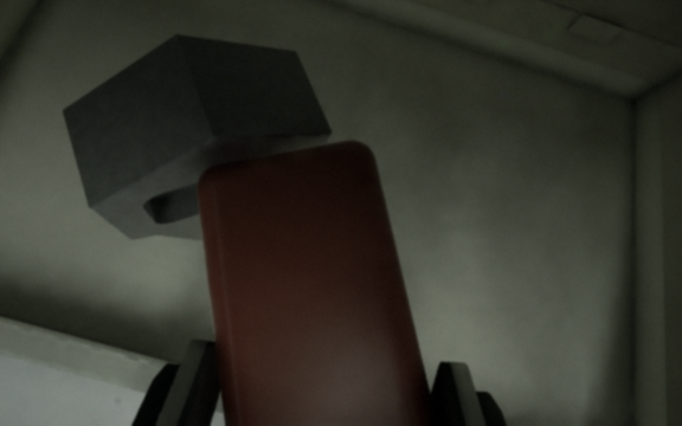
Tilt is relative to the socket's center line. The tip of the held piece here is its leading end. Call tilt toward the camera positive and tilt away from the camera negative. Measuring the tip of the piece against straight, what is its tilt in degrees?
+1.5°

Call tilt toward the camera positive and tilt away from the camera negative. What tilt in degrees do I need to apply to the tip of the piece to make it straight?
-1.5°

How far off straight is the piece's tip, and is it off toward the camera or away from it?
1.5°, toward the camera

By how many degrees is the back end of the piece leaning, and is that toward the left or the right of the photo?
11.3°, toward the left.

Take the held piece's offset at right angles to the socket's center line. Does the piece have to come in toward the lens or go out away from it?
out

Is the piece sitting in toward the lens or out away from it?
in

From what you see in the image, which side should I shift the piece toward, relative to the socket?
The left

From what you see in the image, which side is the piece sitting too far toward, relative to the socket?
The right

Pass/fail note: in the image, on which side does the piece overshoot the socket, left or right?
Right

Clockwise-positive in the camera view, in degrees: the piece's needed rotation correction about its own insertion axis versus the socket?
11.0°
